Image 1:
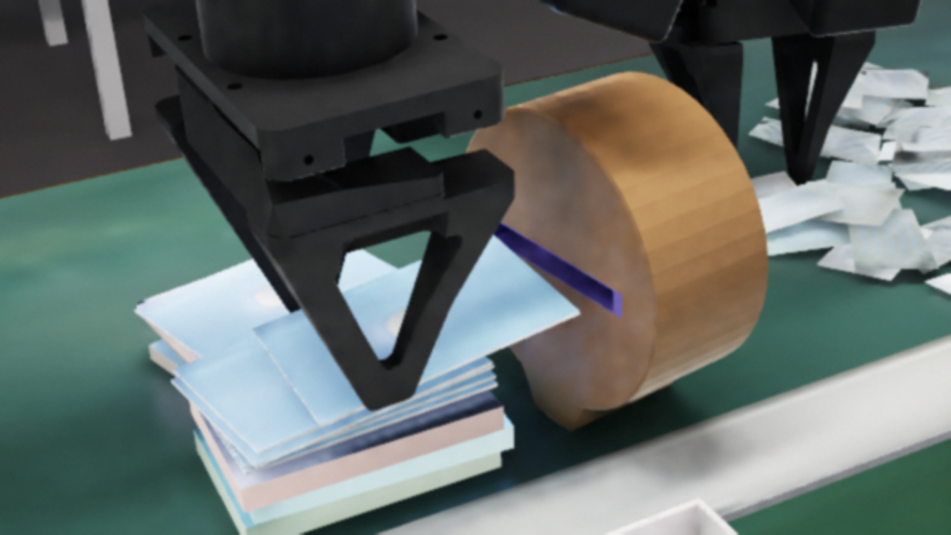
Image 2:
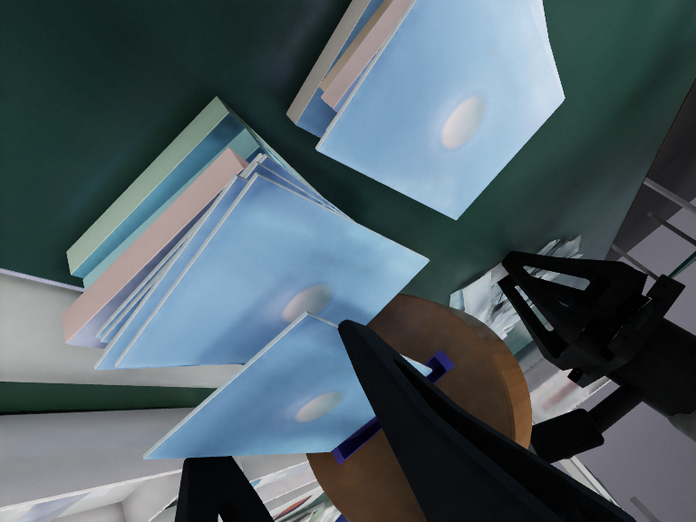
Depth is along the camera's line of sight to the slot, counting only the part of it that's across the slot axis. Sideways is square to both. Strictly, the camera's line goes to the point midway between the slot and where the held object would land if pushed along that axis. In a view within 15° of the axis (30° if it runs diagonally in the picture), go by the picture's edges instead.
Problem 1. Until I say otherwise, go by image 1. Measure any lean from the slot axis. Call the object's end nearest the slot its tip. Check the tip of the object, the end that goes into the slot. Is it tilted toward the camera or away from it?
Toward the camera
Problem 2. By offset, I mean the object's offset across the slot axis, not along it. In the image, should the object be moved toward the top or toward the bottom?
Top
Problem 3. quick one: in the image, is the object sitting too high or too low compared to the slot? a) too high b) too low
b
